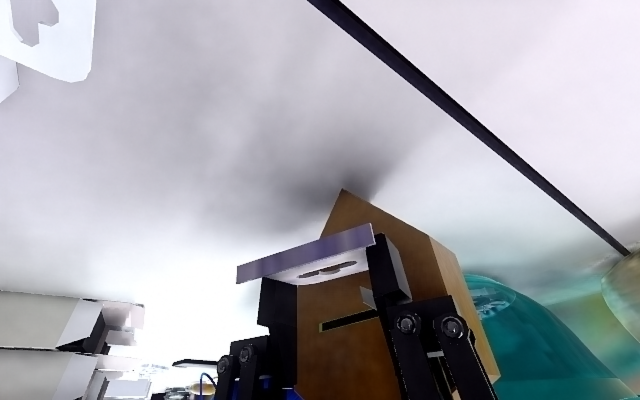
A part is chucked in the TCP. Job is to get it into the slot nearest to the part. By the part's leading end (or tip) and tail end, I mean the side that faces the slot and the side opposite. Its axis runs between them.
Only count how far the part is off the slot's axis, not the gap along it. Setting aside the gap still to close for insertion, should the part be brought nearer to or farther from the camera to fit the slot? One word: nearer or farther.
farther

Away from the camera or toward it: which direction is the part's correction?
Away from the camera.

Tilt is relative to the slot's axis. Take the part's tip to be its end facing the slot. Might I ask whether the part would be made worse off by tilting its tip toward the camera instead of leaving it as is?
No

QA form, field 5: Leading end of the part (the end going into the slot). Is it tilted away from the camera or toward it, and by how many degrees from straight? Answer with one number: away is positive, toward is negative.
17°

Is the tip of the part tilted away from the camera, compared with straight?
Yes

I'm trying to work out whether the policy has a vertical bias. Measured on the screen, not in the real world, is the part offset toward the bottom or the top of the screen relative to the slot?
Top
